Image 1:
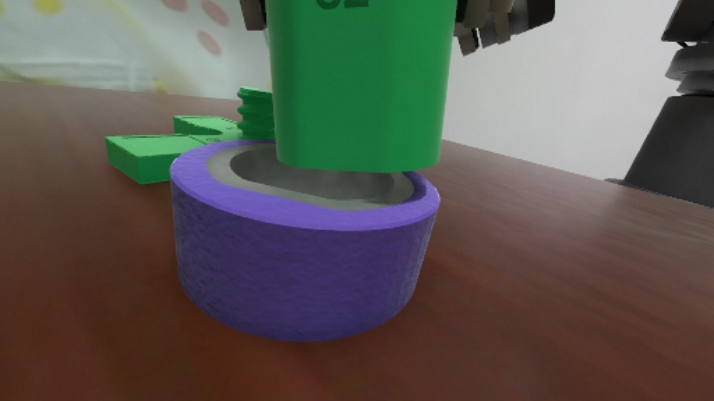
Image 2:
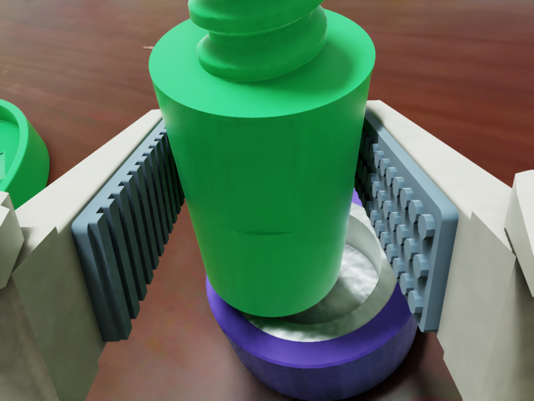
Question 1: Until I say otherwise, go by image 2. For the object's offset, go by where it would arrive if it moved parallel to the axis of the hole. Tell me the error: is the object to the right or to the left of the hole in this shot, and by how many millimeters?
To the left, 10.6 millimeters
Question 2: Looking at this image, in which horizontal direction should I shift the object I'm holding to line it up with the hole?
To the right.
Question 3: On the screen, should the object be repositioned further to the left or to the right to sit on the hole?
It should be repositioned further to the right.
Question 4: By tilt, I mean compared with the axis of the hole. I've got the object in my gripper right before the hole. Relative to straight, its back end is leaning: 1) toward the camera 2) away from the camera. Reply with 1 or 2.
1
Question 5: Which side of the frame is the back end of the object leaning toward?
Right
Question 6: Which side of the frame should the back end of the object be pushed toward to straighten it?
Left
